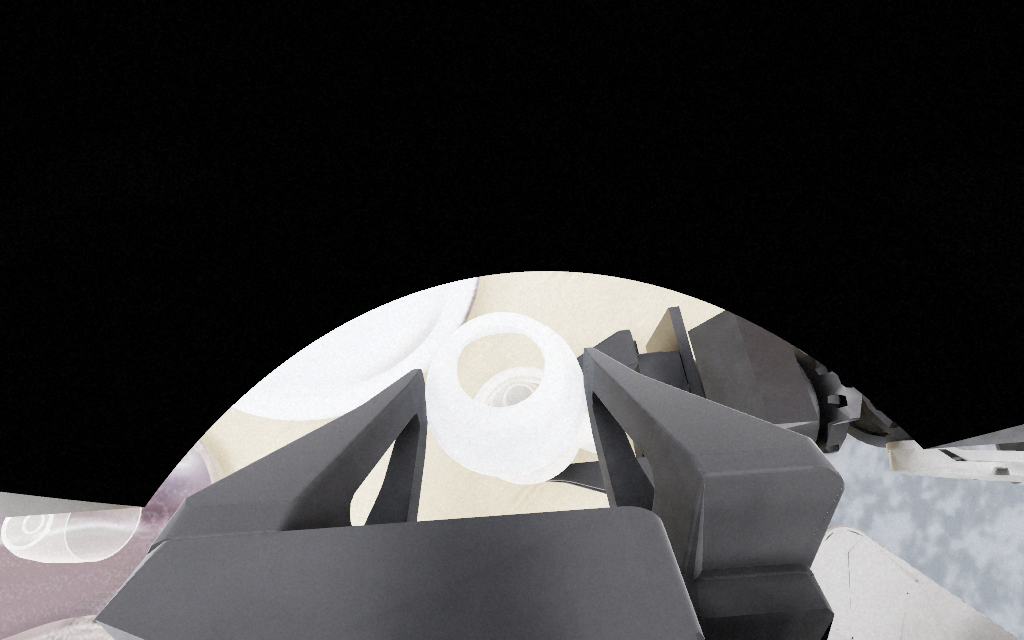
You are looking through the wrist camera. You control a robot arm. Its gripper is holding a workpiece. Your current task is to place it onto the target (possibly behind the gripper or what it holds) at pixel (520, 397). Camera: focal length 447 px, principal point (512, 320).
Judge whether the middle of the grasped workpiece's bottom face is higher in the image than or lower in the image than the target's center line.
lower

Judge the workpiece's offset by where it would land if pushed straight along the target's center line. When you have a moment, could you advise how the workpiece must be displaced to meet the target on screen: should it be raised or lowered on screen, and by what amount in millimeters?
Raised, 2.8 mm

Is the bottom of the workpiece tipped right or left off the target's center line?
right

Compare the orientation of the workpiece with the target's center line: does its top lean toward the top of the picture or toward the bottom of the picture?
up

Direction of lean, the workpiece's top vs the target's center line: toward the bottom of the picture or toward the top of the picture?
up
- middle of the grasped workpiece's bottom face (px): (505, 394)
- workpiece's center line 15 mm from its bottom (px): (502, 376)
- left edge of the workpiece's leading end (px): (427, 396)
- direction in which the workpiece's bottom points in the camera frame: [0.05, 0.51, 0.86]

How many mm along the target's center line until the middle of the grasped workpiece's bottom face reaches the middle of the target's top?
Can't tell exactly when looking along the axis: about 13 to 30 mm. A look from the side would settle it.
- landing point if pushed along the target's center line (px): (507, 405)
